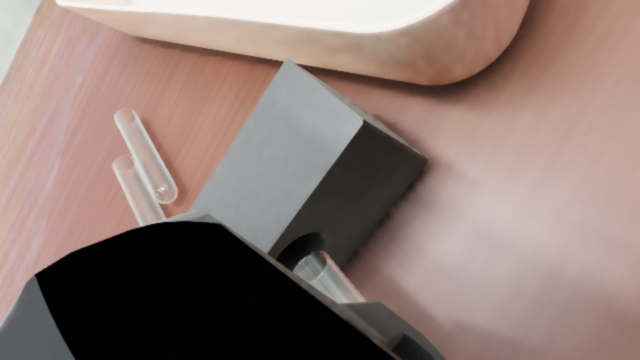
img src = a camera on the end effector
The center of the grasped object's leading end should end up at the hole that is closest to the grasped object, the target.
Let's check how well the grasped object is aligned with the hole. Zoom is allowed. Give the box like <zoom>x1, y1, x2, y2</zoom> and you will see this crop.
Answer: <zoom>220, 190, 350, 320</zoom>
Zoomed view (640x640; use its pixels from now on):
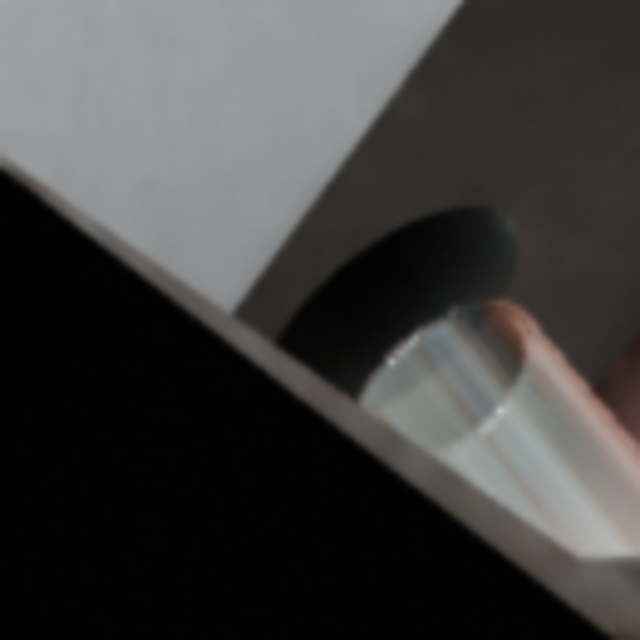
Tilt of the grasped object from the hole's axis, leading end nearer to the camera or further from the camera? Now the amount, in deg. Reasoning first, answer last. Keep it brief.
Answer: If it were straight, the grasped object would be seen about 65° from end-on
It's seen about 56° from end-on
Its back end leans 65 - 56 = 9° nearer to the camera, so its leading end points further from the camera
Answer: Further, 9°
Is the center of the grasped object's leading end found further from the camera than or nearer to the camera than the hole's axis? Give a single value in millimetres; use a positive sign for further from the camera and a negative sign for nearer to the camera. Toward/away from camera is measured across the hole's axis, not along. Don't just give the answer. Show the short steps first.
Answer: Leading end at [444, 382], hole at [394, 320]
Gap along the axis ≈ 2.2 mm
Pushed straight in, it lands at [423, 354]
Its miss has a component of 44.7 px further from the camera
Scale that way ≈ 8.17 px/mm
Offset = 44.7 / 8.17 = 5.5 mm
Answer: 5.5
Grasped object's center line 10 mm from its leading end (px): [543, 510]
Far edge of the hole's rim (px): [434, 373]
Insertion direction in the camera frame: [-0.57, -0.60, 0.56]
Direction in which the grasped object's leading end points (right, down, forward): [-0.53, -0.51, 0.67]
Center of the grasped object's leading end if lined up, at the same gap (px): [416, 349]
